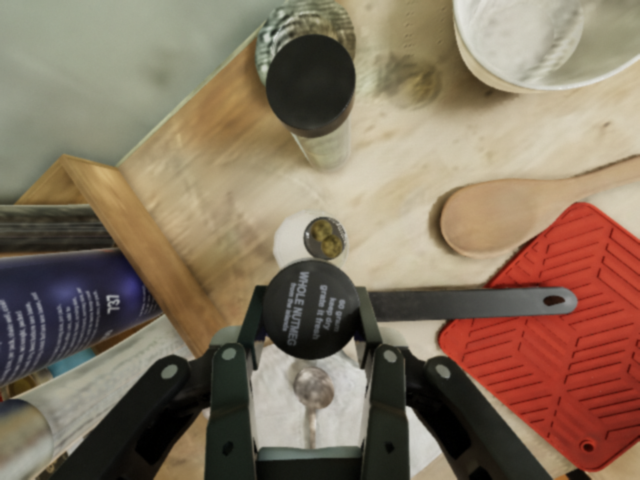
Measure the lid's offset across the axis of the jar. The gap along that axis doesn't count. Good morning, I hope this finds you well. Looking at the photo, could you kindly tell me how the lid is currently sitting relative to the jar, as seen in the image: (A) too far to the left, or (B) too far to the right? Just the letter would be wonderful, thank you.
B
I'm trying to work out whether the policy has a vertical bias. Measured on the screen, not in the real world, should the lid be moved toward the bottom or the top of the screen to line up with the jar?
Top
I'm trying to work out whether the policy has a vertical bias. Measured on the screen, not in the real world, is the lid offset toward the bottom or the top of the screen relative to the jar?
Bottom
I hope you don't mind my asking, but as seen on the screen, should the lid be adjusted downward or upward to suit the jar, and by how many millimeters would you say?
Upward, 29.9 mm
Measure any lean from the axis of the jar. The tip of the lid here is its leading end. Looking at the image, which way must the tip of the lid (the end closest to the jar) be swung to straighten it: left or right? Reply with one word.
right
